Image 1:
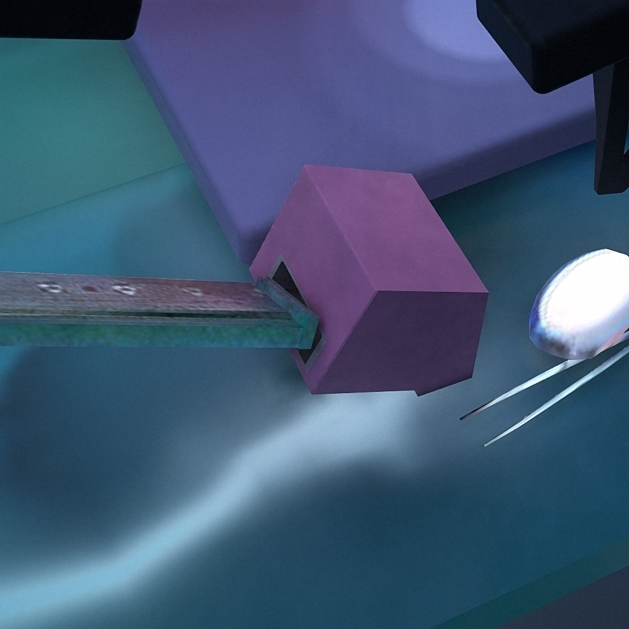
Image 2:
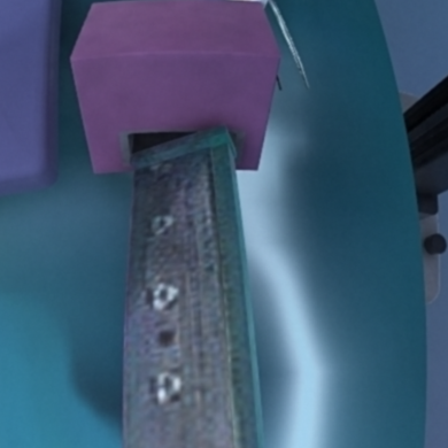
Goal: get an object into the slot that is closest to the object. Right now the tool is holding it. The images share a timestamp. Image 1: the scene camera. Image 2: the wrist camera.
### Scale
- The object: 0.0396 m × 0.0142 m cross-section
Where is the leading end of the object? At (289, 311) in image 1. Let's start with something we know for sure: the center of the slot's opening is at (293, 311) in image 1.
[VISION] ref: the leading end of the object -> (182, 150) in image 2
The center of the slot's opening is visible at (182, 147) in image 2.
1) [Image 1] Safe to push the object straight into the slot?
No. Twist the object 22 degrees clockwise, as seen from its back end. Then push it straight in.
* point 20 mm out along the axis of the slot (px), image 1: (250, 311)
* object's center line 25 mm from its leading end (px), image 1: (236, 309)
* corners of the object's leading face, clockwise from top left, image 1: (269, 275), (320, 316), (310, 349), (261, 307)
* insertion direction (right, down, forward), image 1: [0.83, 0.00, 0.56]
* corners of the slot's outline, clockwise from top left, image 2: (127, 133), (236, 132), (232, 162), (131, 163)
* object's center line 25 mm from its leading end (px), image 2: (183, 192)
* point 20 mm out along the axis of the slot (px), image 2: (182, 180)
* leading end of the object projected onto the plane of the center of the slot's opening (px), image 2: (182, 146)
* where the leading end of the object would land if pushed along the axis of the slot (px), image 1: (293, 311)
